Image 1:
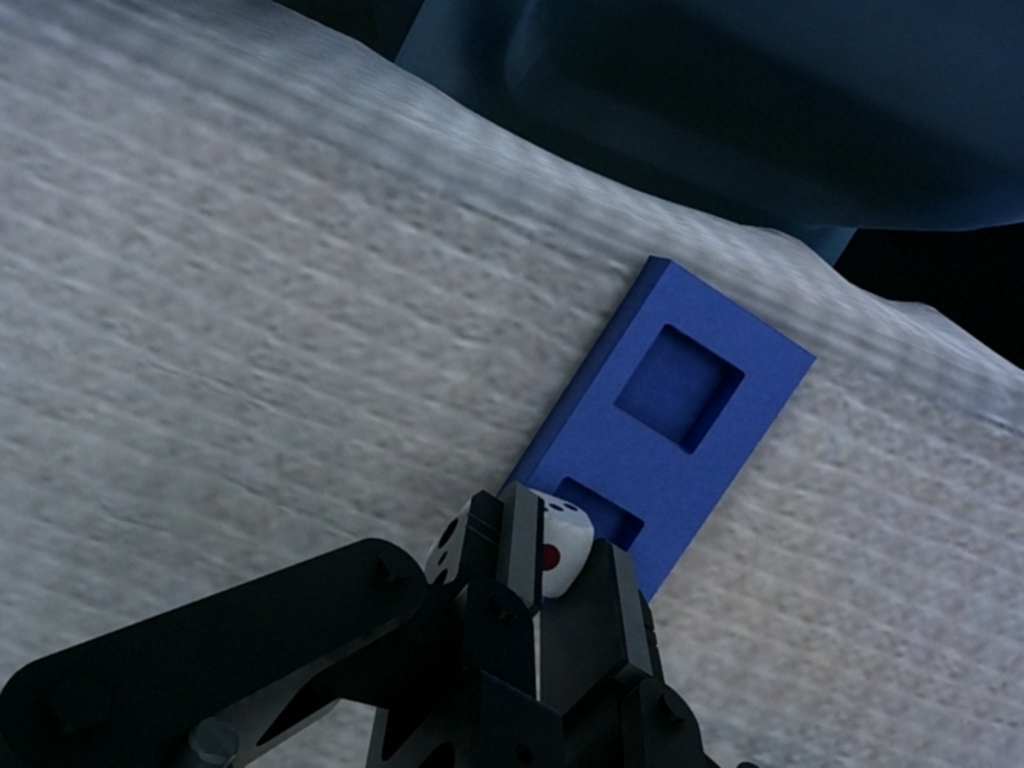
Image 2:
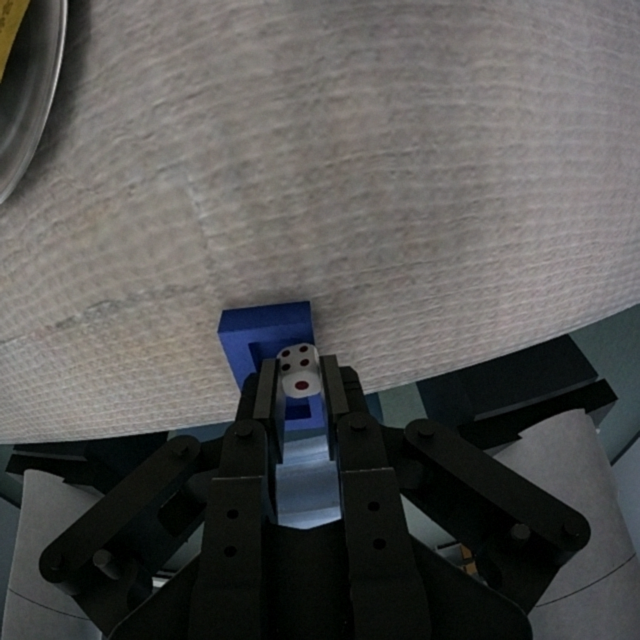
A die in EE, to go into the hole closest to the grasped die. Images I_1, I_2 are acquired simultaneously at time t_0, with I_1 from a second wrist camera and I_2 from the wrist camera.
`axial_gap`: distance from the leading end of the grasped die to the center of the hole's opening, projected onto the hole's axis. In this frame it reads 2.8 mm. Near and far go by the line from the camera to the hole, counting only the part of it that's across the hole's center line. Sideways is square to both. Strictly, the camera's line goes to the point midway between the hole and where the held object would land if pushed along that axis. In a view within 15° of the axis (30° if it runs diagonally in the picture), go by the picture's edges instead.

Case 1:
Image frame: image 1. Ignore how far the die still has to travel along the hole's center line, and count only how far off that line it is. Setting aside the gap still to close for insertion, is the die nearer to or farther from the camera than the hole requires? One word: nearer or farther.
nearer
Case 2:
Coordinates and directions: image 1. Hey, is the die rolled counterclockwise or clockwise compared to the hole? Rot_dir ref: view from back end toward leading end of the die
counterclockwise
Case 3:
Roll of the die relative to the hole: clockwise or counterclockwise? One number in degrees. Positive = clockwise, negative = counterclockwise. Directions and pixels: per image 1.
-10
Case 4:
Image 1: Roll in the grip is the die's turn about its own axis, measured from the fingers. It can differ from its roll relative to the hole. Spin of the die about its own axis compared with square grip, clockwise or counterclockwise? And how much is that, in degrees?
counterclockwise, 13°
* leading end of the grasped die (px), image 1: (536, 527)
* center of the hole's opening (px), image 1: (579, 539)
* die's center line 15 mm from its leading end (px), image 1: (545, 555)
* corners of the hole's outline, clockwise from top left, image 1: (565, 474), (646, 522), (593, 601), (512, 556)
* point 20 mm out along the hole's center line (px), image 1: (597, 577)
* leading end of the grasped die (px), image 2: (300, 357)
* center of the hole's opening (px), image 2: (276, 358)
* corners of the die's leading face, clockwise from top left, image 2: (276, 349), (312, 339), (322, 364), (288, 373)
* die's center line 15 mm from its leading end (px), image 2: (301, 383)
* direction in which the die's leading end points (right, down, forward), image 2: [-0.09, -0.62, 0.78]
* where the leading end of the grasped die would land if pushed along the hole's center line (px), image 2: (299, 352)
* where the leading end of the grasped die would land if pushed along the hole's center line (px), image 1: (534, 523)
